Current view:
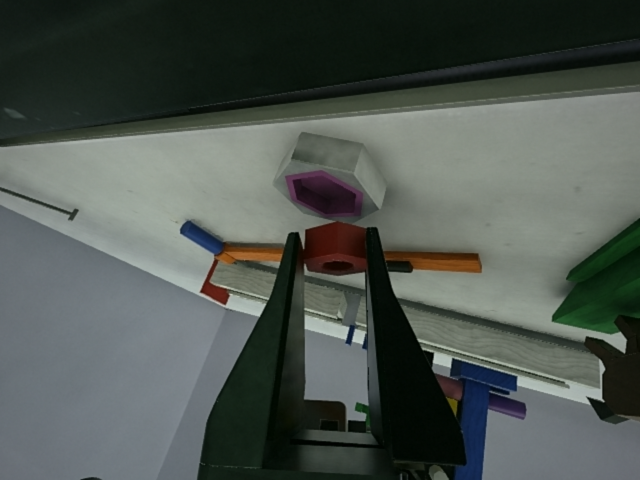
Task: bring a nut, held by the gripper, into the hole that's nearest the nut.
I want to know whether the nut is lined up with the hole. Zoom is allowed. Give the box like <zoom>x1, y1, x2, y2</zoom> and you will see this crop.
<zoom>230, 110, 430, 310</zoom>
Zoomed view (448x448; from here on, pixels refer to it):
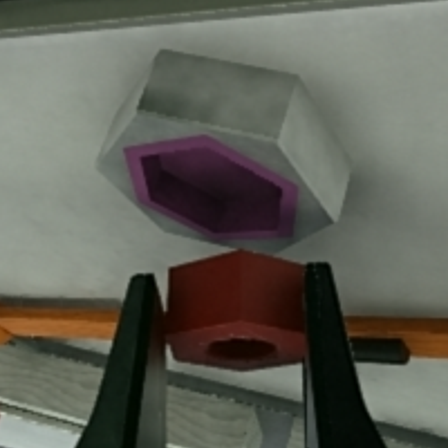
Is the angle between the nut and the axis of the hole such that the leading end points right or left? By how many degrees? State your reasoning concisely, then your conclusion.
Leading end at (242, 283)
10 mm back along its center line: (241, 330)
If it were straight, that would be at (228, 328)
The difference has a component of 13.4 px right
At about 5.15 px/mm, that's 13.4 / 5.15 = 2.6 mm
Its back end leans asin(2.6 / 10) = 15° that way, so its leading end points left
=> 15 deg left
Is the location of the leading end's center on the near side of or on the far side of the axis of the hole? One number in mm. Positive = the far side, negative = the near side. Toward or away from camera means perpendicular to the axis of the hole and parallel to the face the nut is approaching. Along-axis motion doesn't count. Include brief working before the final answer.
Leading end at (242, 283), hole at (211, 194)
Gap along the axis ≈ 14.9 mm
Pushed straight in, it lands at (261, 220)
Its miss has a component of 9.1 px to the far side
Scale that way ≈ 2.39 px/mm
Offset = 9.1 / 2.39 = 3.8 mm
=> +3.8
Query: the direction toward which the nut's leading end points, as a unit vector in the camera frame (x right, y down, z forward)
[0.03, -0.93, 0.38]
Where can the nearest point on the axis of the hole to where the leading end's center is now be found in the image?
(189, 258)
